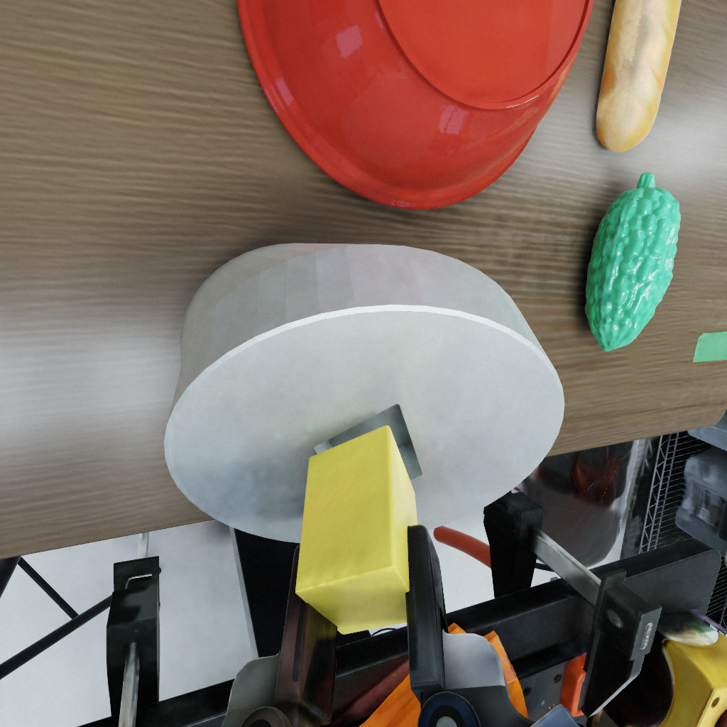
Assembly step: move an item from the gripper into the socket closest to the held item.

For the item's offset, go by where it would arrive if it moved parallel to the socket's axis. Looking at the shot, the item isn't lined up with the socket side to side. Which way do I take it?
Right

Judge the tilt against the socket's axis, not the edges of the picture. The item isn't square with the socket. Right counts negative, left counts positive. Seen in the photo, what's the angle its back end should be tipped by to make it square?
-6°
